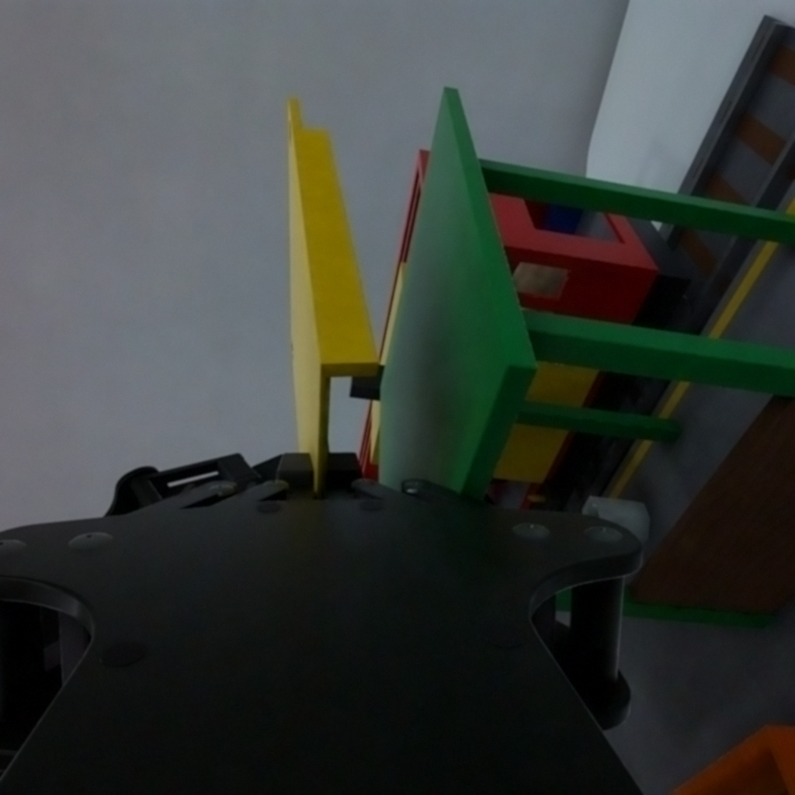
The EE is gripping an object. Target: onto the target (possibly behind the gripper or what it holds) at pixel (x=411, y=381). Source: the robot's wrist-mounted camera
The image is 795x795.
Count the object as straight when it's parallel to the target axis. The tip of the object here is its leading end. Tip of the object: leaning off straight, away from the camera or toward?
Away
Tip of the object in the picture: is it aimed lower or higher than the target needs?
higher
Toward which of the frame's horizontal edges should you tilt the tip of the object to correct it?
Toward the bottom edge
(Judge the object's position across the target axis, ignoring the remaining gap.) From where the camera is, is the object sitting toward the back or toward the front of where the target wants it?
front
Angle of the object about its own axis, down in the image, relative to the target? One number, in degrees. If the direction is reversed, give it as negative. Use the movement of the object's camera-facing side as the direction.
2.2
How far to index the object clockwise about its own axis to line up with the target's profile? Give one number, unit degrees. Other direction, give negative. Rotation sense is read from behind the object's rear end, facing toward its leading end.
-2.2
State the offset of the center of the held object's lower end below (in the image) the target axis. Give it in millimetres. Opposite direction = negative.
0.8
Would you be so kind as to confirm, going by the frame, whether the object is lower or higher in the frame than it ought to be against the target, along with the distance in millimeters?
Lower, 0.8 mm
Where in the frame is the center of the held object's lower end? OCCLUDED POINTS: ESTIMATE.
(338, 374)
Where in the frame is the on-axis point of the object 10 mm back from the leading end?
(302, 375)
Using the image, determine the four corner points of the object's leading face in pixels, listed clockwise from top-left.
(327, 129), (379, 361), (348, 625), (320, 380)
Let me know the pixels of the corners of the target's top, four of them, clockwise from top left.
(444, 84), (509, 363), (374, 719), (380, 387)
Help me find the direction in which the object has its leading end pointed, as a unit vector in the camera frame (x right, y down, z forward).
[0.98, -0.04, 0.19]
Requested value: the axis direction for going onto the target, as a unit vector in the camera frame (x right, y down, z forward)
[0.98, 0.13, 0.12]
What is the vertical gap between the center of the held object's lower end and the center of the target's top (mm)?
23.9 mm
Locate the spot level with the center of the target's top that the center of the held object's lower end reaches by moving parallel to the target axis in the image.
(422, 385)
